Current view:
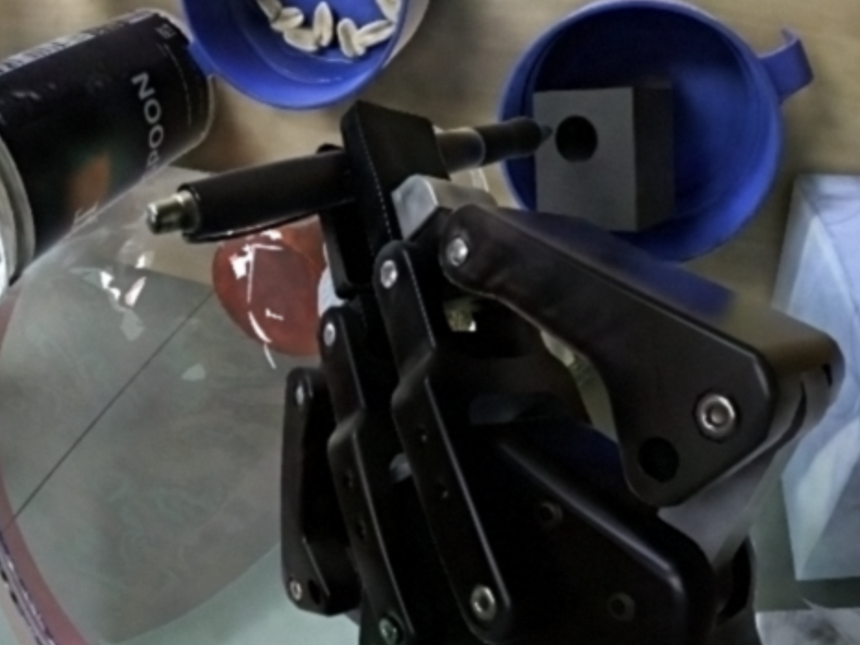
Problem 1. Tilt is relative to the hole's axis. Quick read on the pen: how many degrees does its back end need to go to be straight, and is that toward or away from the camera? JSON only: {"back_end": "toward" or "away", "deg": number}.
{"back_end": "away", "deg": 3}

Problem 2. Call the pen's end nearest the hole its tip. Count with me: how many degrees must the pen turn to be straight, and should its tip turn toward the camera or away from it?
3 degrees, toward the camera.

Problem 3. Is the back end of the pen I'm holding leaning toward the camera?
Yes.

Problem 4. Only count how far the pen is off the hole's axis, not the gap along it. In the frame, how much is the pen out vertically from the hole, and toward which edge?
3.7 mm, toward the top edge

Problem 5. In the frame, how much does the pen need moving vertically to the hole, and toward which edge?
3.7 mm, toward the bottom edge

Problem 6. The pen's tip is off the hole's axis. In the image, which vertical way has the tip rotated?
Up
